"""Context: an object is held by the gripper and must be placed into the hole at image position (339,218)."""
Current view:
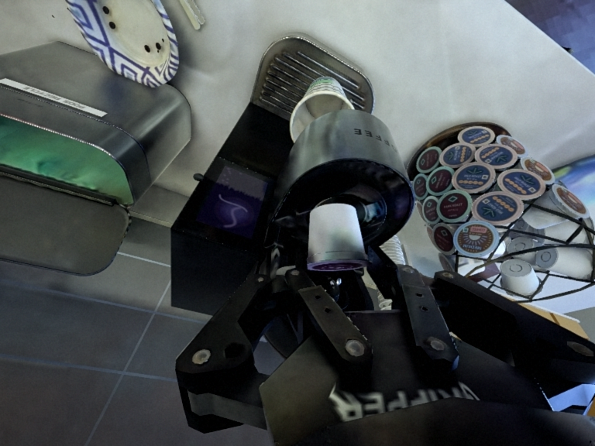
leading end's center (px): (332, 212)
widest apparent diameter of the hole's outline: 58 px
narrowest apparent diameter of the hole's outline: 39 px
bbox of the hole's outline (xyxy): [311, 196, 369, 235]
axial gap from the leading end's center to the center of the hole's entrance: 18.3 mm
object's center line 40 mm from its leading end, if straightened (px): (333, 253)
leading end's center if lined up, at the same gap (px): (340, 232)
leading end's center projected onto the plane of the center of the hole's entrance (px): (332, 197)

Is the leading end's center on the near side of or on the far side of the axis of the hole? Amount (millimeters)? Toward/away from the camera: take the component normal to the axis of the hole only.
near side, 27.0 mm

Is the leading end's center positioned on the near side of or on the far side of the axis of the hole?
near side

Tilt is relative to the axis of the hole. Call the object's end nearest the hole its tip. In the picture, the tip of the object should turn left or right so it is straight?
right

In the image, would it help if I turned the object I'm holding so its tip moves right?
Yes

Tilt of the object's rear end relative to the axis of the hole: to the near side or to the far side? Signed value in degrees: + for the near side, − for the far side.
-22

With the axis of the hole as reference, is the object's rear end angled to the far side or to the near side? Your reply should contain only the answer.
far side
